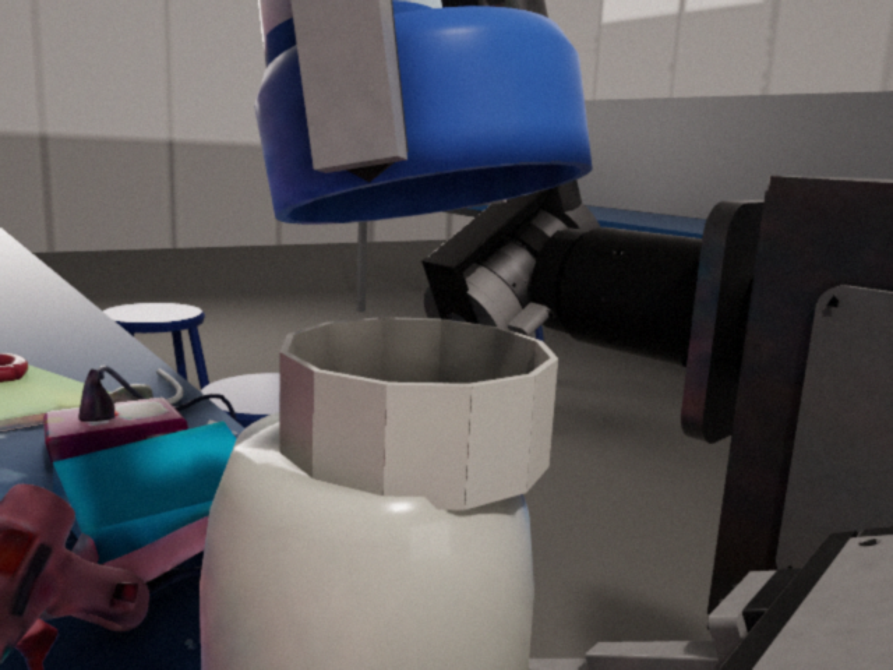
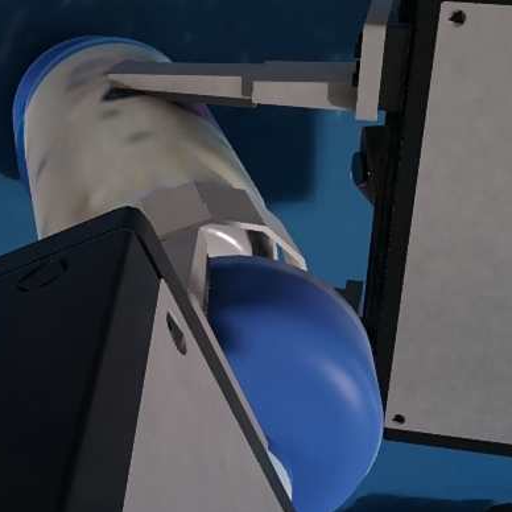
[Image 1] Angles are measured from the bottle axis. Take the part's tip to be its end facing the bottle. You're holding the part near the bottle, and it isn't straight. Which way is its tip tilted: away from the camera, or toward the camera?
toward
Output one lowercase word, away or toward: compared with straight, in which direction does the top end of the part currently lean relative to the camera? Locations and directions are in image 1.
away
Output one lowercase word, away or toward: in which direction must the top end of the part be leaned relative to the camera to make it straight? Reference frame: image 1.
toward
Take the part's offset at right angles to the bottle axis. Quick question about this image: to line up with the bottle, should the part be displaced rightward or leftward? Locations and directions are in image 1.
It should be displaced leftward.
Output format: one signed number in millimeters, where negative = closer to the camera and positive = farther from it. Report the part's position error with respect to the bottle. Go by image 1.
1.6
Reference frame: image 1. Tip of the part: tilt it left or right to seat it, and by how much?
Left by 11°
